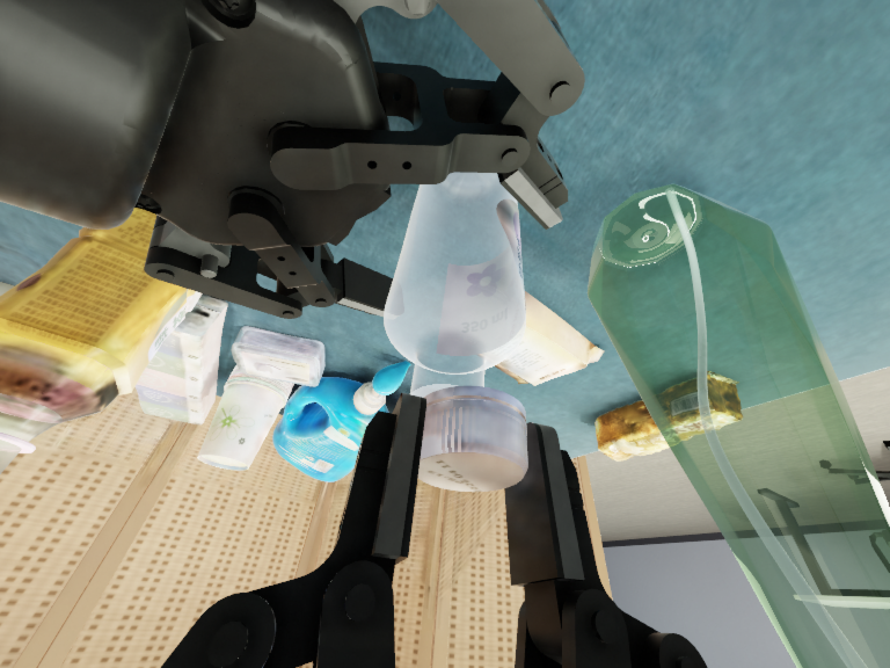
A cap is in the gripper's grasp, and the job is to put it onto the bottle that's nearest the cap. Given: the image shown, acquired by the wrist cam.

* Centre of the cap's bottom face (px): (469, 415)
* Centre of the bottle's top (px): (446, 402)
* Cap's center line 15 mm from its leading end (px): (469, 465)
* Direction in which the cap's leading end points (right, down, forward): [0.06, -0.75, 0.66]
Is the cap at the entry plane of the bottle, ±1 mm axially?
No
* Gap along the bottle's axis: 8.0 mm
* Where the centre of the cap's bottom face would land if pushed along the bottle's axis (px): (470, 391)
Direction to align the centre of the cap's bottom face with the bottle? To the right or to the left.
Left
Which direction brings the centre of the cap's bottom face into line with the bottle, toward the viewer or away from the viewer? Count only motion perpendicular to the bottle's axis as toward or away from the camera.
Away
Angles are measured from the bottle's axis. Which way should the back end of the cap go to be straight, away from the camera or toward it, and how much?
Away from the camera, 3 degrees.
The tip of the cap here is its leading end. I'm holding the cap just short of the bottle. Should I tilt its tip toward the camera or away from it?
Toward the camera.
